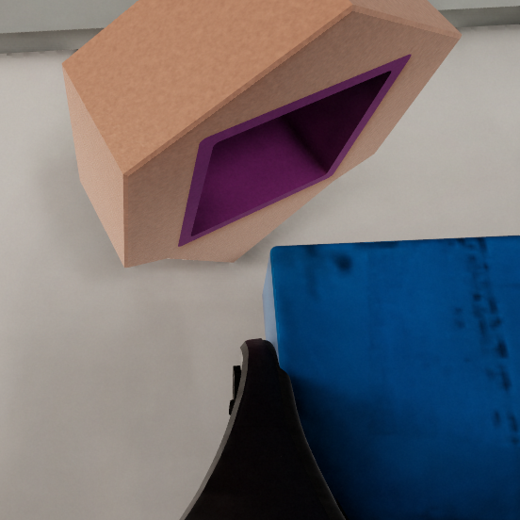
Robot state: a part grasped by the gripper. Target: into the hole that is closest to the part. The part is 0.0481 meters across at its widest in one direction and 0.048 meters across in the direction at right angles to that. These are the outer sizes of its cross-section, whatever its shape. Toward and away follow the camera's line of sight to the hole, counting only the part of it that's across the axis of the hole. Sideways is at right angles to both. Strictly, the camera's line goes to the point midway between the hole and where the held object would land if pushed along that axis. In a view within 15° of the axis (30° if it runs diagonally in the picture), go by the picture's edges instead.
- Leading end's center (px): (372,268)
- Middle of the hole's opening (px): (280,162)
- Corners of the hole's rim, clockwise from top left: (213,143), (393,69), (326,174), (190,237)
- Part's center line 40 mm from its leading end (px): (401,462)
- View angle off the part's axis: 78°
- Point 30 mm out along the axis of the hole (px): (349,257)
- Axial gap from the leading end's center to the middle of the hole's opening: 35.3 mm
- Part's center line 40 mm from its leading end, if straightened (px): (496,439)
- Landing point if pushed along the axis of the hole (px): (286,150)
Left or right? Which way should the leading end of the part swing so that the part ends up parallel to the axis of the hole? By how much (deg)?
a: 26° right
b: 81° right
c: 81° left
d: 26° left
d
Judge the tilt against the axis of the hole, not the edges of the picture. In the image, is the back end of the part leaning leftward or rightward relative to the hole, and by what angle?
Leftward, 26°
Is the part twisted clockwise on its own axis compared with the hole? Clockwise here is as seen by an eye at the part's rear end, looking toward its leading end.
No
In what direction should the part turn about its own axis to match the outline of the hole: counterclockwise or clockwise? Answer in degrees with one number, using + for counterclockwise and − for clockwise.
-13
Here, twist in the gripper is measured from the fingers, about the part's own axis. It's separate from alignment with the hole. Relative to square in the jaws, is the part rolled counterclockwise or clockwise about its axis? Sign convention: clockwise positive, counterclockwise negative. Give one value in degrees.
-6
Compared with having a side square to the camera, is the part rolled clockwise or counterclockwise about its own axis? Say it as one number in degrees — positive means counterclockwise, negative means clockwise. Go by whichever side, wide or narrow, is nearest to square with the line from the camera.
-14
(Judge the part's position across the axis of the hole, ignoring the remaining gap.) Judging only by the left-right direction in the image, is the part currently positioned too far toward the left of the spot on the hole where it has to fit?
No
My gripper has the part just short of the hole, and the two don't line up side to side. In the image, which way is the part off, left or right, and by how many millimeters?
Right, 2.9 mm
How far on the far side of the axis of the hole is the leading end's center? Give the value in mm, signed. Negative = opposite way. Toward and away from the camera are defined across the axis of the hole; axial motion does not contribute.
-4.9
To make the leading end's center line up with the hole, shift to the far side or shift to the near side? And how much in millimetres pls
Far side, 4.9 mm
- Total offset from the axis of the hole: 5.7 mm
